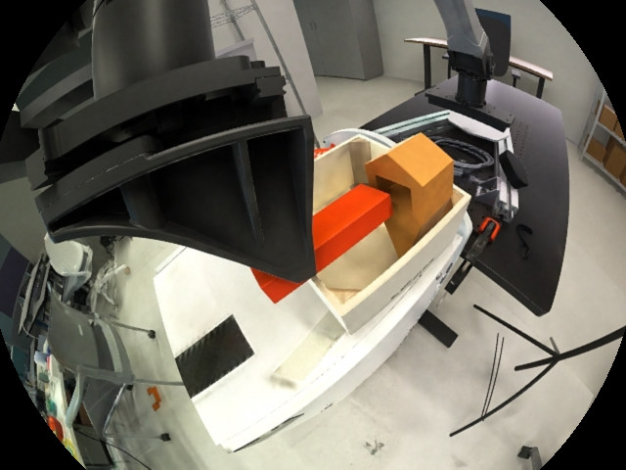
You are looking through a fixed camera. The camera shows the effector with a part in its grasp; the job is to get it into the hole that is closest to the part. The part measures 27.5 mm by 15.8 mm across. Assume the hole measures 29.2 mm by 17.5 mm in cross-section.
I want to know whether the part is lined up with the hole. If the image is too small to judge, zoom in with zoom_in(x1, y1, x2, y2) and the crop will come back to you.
zoom_in(280, 110, 410, 240)
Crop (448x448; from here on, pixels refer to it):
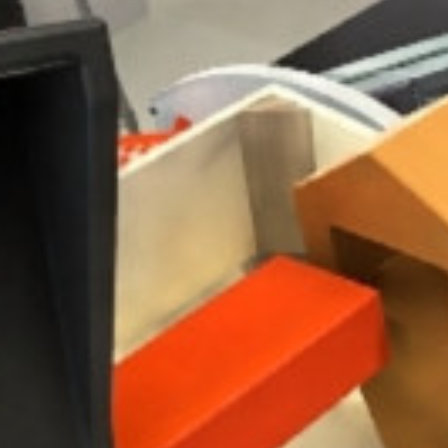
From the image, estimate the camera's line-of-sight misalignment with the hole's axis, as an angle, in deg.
55.7°
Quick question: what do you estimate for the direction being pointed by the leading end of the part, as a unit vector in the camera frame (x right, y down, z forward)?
[0.80, -0.56, 0.21]
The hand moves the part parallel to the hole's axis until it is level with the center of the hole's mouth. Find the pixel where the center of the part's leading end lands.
[356, 288]
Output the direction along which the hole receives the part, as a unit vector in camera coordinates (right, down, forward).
[0.79, -0.58, 0.20]
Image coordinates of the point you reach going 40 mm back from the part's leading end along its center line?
[172, 421]
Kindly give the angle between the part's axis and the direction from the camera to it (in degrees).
59.3°
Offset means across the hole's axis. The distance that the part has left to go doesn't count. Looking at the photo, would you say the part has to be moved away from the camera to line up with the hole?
No
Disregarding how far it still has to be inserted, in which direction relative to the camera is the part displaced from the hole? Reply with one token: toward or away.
away
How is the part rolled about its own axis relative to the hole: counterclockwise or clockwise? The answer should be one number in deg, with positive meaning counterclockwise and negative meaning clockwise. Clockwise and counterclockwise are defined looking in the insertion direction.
3.7
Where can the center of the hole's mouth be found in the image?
[391, 285]
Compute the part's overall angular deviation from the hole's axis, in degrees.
1.0°
